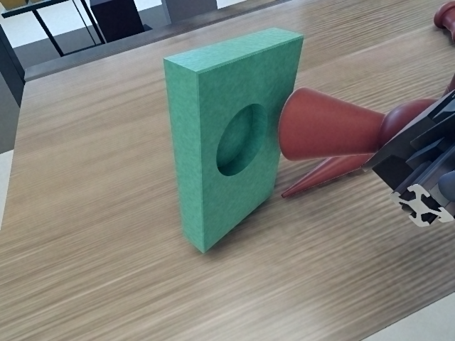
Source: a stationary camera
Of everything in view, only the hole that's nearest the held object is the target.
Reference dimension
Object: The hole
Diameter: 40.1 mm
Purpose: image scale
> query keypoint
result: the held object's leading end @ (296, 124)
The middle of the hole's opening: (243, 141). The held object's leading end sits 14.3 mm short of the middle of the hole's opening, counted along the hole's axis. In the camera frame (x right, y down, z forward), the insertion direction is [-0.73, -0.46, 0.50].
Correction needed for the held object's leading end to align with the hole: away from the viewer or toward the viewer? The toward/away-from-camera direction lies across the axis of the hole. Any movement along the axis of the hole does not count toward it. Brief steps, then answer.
Leading end at (296, 124), hole at (243, 141)
Gap along the axis ≈ 14.3 mm
Pushed straight in, it lands at (274, 115)
Its miss has a component of 15.8 px away from the viewer
Scale that way ≈ 0.89 px/mm
Offset = 15.8 / 0.89 = 17.8 mm
Answer: toward
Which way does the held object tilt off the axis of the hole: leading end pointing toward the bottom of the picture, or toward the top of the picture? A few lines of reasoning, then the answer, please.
Leading end at (296, 124)
30 mm back along its center line: (355, 133)
If it were straight, that would be at (351, 148)
The difference has a component of 15.2 px toward the top of the picture
At about 2.24 px/mm, that's 15.2 / 2.24 = 6.8 mm
Its tail end leans asin(6.8 / 30) = 13° that way, so its leading end points toward the bottom of the picture
Answer: down
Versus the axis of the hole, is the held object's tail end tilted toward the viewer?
yes
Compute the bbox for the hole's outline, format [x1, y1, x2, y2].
[216, 103, 267, 176]
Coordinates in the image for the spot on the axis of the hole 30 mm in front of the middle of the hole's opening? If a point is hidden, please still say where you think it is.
(293, 168)
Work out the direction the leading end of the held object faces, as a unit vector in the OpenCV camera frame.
[-0.73, -0.23, 0.65]
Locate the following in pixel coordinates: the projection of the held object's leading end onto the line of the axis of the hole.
(266, 153)
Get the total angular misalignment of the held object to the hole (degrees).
16
